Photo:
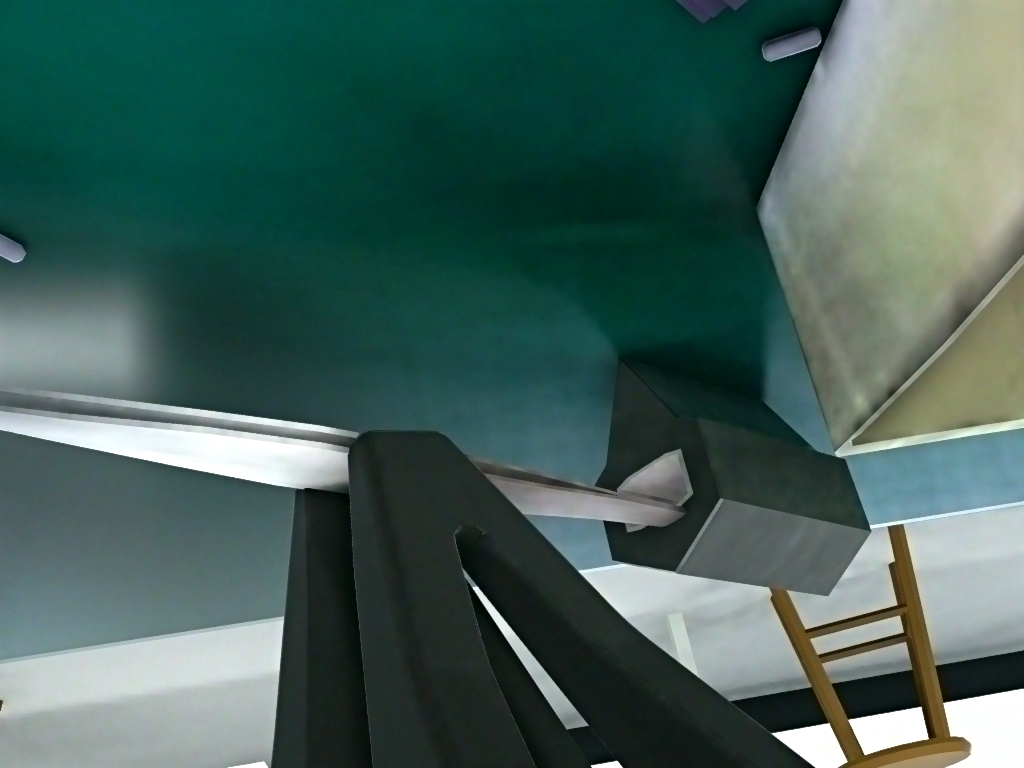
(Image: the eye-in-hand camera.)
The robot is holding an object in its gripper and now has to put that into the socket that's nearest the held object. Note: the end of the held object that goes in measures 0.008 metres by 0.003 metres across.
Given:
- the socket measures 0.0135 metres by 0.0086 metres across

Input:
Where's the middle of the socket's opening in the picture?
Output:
(653, 491)

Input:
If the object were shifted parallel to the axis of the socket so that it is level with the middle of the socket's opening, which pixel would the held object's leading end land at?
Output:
(674, 517)

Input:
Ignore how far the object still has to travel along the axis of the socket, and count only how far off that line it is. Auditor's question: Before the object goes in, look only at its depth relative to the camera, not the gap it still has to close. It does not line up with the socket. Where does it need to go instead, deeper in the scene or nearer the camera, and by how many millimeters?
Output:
Deeper in the scene, 5.6 mm

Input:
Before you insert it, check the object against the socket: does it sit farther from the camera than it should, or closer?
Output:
Closer

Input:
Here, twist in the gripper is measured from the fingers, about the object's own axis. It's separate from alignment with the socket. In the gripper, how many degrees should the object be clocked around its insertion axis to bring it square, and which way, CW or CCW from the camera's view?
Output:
3° CCW

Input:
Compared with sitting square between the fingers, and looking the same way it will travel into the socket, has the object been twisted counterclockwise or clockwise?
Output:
clockwise

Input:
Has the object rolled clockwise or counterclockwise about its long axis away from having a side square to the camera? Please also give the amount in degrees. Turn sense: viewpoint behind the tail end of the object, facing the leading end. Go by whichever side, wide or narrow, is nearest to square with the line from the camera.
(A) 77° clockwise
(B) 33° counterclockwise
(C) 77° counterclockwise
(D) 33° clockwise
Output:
B

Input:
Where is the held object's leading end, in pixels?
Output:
(672, 517)

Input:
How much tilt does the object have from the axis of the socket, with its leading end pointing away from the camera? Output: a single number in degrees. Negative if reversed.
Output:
7

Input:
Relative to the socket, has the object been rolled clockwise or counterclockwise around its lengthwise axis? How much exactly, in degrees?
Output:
Counterclockwise, 2°

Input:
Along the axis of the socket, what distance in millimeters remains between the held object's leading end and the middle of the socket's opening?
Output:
0.3 mm

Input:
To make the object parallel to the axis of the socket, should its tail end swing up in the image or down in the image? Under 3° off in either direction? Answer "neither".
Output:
neither

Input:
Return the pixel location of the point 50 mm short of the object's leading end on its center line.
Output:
(448, 480)

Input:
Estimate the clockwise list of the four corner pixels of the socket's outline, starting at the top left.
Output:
(620, 485), (676, 450), (689, 497), (631, 531)

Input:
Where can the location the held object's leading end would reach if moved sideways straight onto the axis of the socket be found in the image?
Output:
(652, 490)
